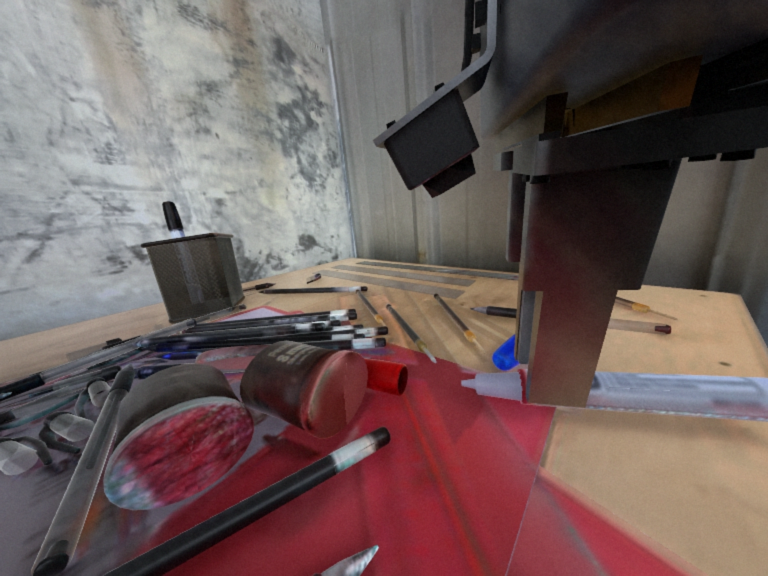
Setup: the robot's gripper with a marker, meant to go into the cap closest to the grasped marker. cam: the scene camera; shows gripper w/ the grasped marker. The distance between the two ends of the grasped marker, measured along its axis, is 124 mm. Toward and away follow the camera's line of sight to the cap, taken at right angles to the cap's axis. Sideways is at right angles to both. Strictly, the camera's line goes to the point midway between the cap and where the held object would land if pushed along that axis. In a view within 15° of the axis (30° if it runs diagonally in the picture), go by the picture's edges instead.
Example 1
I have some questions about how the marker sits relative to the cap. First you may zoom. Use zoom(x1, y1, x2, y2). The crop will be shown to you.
zoom(330, 300, 520, 490)
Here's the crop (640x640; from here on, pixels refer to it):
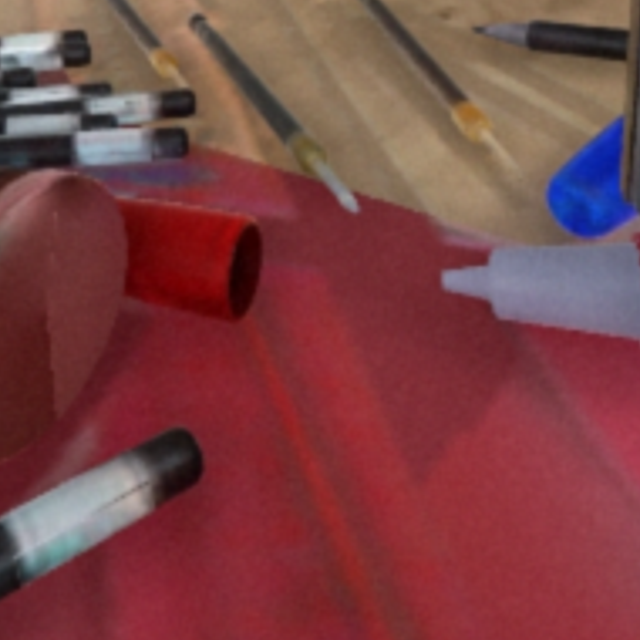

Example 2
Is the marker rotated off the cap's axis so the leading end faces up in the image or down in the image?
Down

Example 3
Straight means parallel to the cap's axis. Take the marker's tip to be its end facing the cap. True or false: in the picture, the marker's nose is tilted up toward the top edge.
False
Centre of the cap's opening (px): (245, 269)
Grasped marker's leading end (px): (443, 280)
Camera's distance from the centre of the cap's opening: 14.6 cm
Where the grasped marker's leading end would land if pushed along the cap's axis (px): (243, 240)
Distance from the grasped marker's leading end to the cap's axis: 5.3 mm
